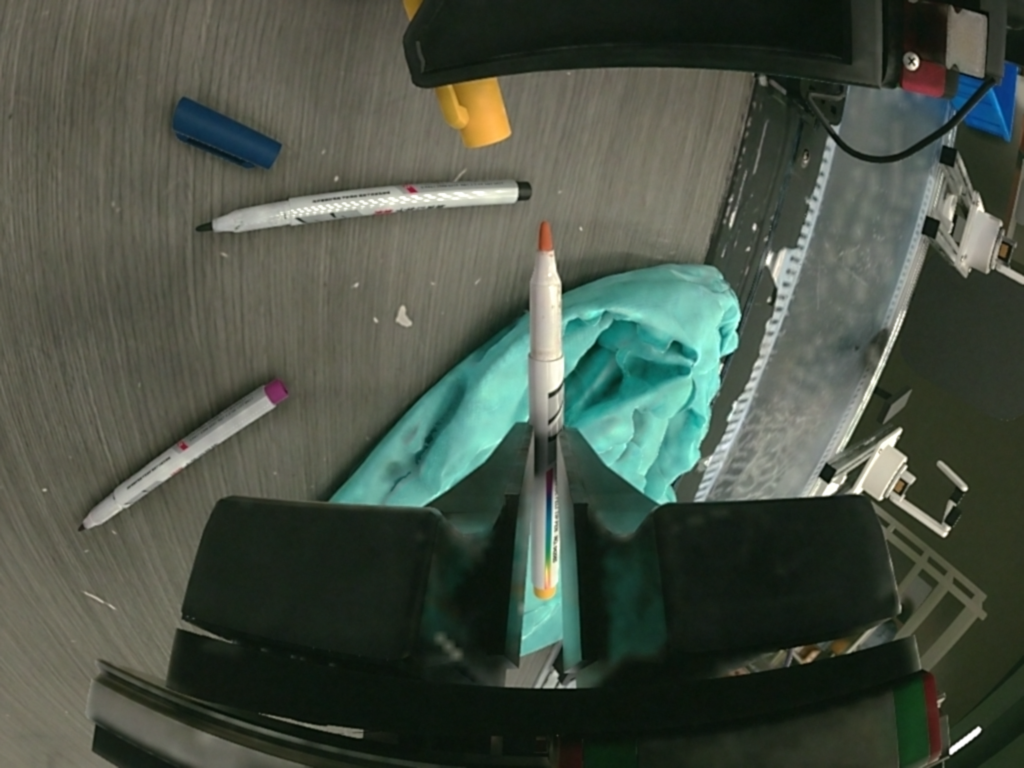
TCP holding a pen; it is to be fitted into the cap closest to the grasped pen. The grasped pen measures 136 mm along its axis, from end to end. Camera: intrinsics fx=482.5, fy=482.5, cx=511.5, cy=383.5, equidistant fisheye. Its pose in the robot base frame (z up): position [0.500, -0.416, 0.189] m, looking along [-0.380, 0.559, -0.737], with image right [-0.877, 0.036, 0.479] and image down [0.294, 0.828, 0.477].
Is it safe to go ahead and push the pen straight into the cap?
No. Tilt the pen's rear end 13° right and 15° away from the camera, pivoting on its leading end. Move the pen 8 mm left and 3 mm towards the camera. Then guide it straight in.
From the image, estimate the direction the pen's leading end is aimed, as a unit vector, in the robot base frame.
[-0.06, -0.99, -0.11]
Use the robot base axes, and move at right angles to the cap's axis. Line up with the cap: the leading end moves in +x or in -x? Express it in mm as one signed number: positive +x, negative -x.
8
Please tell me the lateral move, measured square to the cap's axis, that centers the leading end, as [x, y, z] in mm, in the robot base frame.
[8.0, 2.1, -0.6]
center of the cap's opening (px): (487, 139)
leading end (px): (544, 221)
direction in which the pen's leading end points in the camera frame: [-0.03, -0.89, -0.45]
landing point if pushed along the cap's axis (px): (520, 128)
